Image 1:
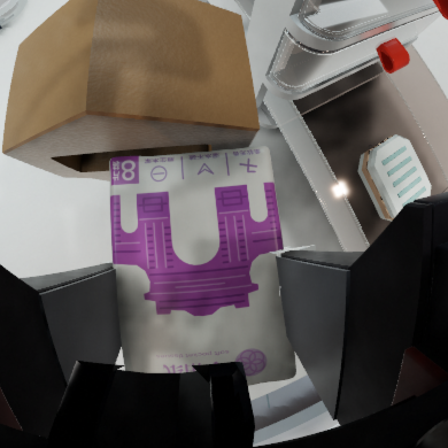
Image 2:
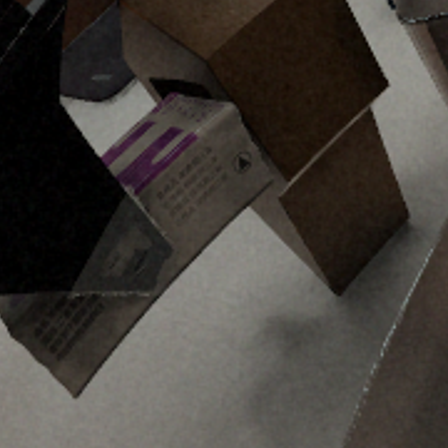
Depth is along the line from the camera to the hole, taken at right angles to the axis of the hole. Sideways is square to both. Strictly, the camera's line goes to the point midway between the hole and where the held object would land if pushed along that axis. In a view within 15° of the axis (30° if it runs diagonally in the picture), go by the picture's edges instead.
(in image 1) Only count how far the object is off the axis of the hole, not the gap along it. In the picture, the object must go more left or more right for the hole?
More left
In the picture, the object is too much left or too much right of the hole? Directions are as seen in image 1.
Too much right
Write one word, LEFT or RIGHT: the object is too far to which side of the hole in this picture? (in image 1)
RIGHT
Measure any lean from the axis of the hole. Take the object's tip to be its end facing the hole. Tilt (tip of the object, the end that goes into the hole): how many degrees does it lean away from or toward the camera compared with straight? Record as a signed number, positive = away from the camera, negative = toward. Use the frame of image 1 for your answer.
5.6°
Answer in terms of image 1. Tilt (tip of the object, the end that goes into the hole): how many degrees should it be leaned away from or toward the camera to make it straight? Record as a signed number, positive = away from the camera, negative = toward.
-5.6°
